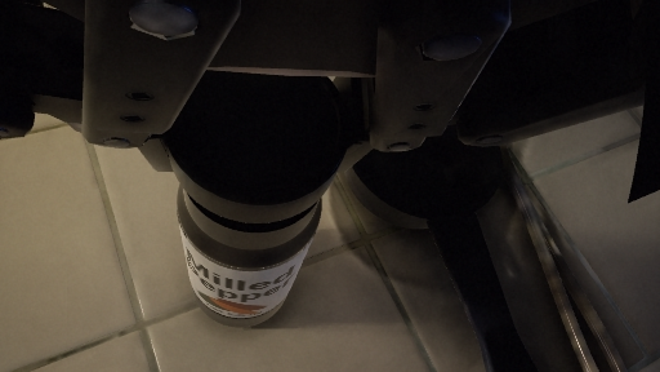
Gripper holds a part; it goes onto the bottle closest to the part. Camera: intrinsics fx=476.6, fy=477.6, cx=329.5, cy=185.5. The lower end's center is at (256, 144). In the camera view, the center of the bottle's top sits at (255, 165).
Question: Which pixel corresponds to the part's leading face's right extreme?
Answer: (338, 155)
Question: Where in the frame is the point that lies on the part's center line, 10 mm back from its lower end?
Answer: (259, 124)
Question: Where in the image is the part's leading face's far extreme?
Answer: (264, 75)
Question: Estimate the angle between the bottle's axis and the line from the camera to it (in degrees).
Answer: 30 degrees
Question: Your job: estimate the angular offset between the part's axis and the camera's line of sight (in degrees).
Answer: 29 degrees
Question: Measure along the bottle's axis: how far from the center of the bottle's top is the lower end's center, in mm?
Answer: 6.9 mm
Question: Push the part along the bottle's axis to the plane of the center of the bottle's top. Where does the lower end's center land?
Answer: (255, 157)
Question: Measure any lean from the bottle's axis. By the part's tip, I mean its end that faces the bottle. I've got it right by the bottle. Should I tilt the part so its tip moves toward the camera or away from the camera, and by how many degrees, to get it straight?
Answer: Tip toward the camera, 4°
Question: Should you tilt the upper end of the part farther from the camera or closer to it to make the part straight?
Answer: farther
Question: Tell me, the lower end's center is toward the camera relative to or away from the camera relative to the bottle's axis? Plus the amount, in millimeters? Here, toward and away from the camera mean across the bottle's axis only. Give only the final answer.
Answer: Away, 2.5 mm
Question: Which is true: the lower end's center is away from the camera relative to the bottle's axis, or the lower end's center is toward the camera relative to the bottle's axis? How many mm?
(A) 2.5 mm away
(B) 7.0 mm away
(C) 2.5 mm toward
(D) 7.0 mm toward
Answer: A
